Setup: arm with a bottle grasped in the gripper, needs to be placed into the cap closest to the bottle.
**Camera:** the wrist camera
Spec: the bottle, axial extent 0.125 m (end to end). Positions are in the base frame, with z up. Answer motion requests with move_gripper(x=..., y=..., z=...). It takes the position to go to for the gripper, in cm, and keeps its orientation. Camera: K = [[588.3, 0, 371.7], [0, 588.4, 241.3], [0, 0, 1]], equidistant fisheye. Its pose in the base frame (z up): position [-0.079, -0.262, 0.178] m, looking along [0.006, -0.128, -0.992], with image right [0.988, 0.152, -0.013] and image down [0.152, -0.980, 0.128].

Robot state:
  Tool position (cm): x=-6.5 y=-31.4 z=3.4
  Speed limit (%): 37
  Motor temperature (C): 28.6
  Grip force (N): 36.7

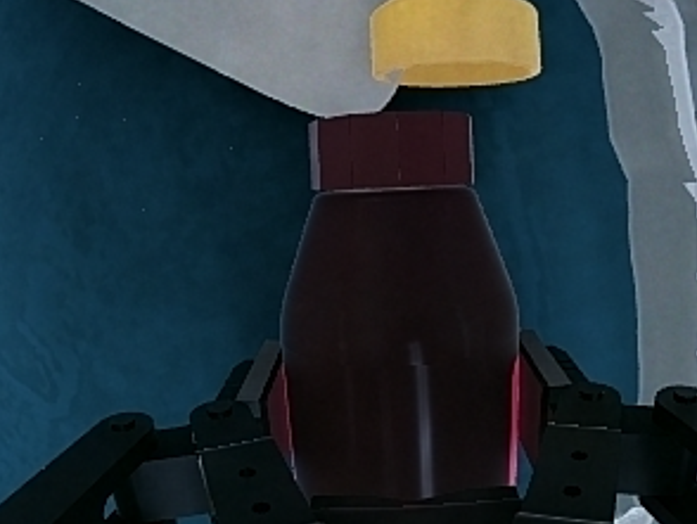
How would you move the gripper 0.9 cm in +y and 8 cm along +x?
move_gripper(x=1.5, y=-30.5, z=3.4)
